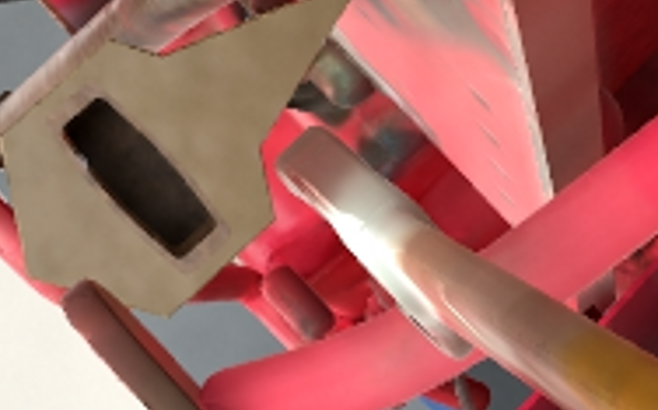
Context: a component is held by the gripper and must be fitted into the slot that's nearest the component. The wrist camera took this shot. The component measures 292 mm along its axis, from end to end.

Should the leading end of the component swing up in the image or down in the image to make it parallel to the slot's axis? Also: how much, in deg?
3 deg down
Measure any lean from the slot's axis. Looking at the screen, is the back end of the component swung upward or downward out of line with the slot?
downward
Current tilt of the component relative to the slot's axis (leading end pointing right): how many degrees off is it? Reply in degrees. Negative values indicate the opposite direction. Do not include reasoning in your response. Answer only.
-5
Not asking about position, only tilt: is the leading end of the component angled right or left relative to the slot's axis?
Left
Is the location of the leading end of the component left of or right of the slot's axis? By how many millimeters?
26.0 mm right
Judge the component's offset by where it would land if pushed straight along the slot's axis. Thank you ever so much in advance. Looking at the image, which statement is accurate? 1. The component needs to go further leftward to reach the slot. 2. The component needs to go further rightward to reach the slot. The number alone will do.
1
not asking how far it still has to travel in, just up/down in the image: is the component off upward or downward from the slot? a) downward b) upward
b
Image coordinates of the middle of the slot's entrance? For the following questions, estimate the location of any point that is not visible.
(138, 178)
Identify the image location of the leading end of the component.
(364, 228)
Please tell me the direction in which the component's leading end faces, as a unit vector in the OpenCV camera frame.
[-0.32, 0.00, 0.95]
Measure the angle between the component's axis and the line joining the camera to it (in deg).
14
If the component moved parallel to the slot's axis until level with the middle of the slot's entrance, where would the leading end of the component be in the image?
(255, 157)
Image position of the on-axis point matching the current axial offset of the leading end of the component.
(164, 265)
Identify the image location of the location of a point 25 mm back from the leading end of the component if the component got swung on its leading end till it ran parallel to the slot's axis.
(387, 243)
